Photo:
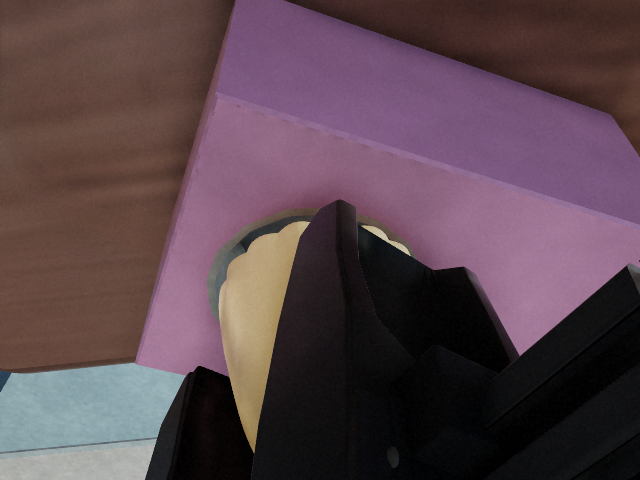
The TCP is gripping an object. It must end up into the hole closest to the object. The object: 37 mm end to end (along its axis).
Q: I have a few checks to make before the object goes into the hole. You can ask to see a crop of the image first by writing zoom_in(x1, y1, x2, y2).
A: zoom_in(110, 100, 490, 480)
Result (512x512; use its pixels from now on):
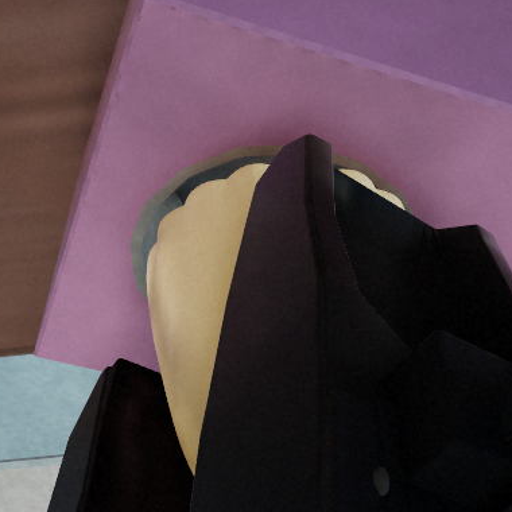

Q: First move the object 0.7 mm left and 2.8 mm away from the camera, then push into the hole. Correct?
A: Not yet. Swing the object's back end 4° left and 3° toward the camera, pivoting on its leading end. Then make that move, and guide it straight in.

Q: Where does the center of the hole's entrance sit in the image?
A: [277, 264]

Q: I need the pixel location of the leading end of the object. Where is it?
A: [284, 261]

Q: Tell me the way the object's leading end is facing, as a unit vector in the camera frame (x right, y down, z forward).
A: [-0.08, -0.65, 0.75]

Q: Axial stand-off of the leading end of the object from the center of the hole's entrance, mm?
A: 2.5 mm

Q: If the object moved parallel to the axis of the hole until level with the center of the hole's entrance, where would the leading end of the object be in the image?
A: [283, 246]
